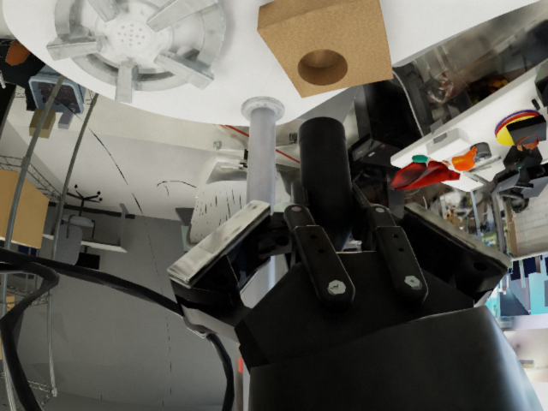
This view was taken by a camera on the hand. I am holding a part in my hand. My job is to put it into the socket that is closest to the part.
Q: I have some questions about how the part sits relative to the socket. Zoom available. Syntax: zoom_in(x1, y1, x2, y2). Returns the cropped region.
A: zoom_in(180, 10, 430, 260)
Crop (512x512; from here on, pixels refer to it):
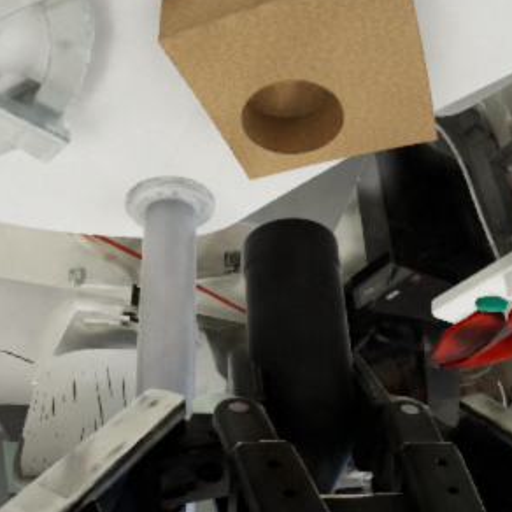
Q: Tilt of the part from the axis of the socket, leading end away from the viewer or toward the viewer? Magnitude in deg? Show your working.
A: Leading end at [289, 243]
50 mm back along its center line: [301, 385]
If it were straight, that would be at [300, 385]
The difference has a component of 0.1 px away from the viewer
At about 1.06 px/mm, that's 0.1 / 1.06 = 0.1 mm
Its back end leans asin(0.1 / 50) = 0° that way
Answer: 0°
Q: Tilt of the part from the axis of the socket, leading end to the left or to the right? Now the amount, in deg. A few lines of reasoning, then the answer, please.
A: Leading end at [289, 243]
50 mm back along its center line: [301, 385]
If it were straight, that would be at [300, 385]
The difference has a component of 1.0 px to the right
At about 3.35 px/mm, that's 1.0 / 3.35 = 0.3 mm
Its back end leans asin(0.3 / 50) = 0° that way
Answer: 0°
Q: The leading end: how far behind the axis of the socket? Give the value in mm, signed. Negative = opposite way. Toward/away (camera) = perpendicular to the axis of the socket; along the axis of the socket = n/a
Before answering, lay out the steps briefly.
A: Leading end at [289, 243], socket at [292, 119]
Gap along the axis ≈ 34.5 mm
Pushed straight in, it lands at [281, 166]
Its miss has a component of 45.3 px away from the viewer
Scale that way ≈ 1.93 px/mm
Offset = 45.3 / 1.93 = 23.5 mm
Answer: 23.5
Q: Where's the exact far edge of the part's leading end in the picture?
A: [292, 267]
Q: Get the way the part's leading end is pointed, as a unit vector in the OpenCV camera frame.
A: [0.00, -0.96, 0.29]
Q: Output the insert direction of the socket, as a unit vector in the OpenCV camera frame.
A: [0.01, -0.96, 0.29]
